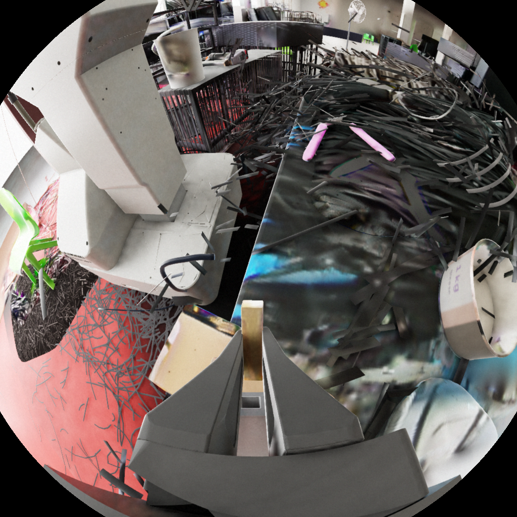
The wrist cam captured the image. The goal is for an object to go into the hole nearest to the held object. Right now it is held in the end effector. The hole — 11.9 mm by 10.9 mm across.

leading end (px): (253, 375)
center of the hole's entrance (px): (250, 402)
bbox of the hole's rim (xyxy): [239, 396, 260, 407]
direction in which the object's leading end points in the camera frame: [0.00, 0.99, 0.14]
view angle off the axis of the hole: 47.9°
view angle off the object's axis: 49.6°
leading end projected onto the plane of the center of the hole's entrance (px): (254, 395)
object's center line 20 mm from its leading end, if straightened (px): (252, 347)

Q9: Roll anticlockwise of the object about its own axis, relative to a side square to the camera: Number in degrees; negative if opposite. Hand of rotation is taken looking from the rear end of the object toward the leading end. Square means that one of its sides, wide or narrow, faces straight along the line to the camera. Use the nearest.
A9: -3.3

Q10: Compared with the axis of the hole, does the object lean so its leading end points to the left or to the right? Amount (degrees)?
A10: 0.4° left

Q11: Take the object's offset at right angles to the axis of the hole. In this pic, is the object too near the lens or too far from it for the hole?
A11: Too far

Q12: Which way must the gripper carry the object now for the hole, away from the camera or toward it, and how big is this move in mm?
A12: Toward the camera, 6.8 mm.

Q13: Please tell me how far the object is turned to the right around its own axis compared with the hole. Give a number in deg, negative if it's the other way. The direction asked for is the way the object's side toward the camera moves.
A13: -2.4

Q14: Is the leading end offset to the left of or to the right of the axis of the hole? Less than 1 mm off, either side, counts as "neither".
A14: right

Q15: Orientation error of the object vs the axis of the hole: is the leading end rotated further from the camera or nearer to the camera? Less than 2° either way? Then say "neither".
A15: further

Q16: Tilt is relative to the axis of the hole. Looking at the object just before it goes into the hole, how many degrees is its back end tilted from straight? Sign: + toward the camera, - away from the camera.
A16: +5.7°
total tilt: 5.7°
